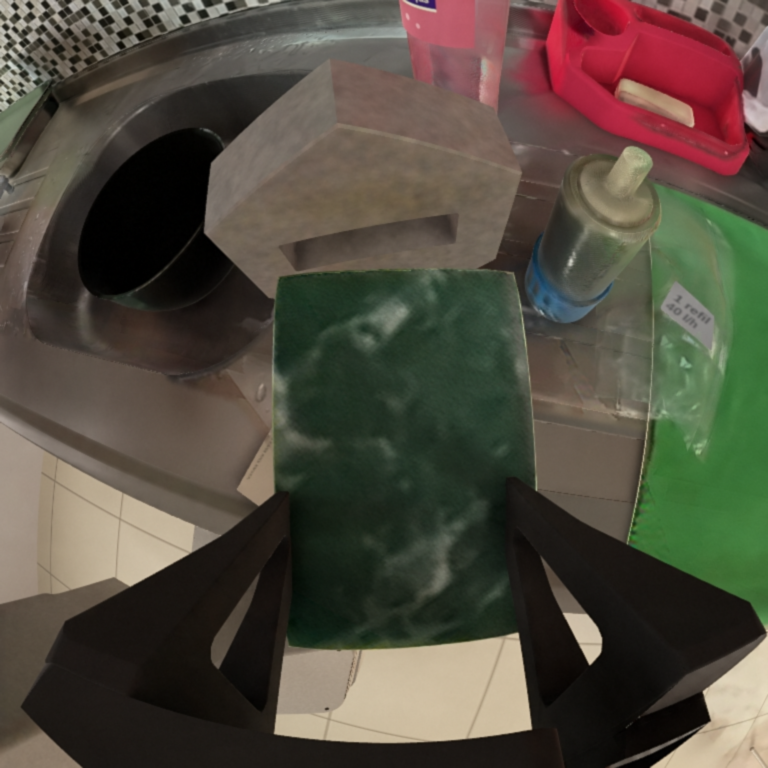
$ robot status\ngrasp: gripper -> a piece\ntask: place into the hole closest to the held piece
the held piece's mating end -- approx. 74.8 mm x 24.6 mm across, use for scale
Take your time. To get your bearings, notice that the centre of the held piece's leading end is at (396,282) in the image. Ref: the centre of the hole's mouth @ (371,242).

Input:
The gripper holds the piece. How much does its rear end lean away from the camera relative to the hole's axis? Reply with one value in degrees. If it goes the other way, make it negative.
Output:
+1
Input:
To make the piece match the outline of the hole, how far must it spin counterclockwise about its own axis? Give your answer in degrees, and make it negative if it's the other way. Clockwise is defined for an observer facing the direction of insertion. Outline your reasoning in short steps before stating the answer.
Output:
Across its leading end, its midline runs from (285,287) to (503,283)
Matched to the hole, that would run from (289,292) to (506,277)
So it's rolled about 7° clockwise
Answer: +7
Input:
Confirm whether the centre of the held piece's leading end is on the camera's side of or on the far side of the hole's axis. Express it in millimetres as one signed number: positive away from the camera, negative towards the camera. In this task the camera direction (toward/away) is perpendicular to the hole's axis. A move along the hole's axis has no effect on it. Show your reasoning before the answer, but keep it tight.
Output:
Leading end at (396,282), hole at (371,242)
Gap along the axis ≈ 35.5 mm
Pushed straight in, it lands at (381,198)
Its miss has a component of 41.8 px towards the camera
Scale that way ≈ 1.37 px/mm
Offset = 41.8 / 1.37 = 30.5 mm
Answer: -30.5
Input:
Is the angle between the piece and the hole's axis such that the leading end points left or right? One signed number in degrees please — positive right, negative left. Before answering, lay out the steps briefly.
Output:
Leading end at (396,282)
50 mm back along its center line: (403,437)
If it were straight, that would be at (420,435)
The difference has a component of 17.3 px left
At about 3.32 px/mm, that's 17.3 / 3.32 = 5.2 mm
Its rear end leans asin(5.2 / 50) = 6° that way, so its leading end points right
Answer: +6
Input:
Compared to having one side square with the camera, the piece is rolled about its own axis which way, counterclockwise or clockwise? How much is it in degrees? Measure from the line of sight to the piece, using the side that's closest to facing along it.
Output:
clockwise, 4°
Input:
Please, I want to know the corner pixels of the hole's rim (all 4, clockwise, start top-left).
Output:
(277,245), (459,212), (455,243), (296,271)
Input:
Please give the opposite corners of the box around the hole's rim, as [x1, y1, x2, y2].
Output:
[277, 212, 459, 271]
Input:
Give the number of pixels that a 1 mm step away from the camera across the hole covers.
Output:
1.2
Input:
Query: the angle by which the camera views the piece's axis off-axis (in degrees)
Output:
66°
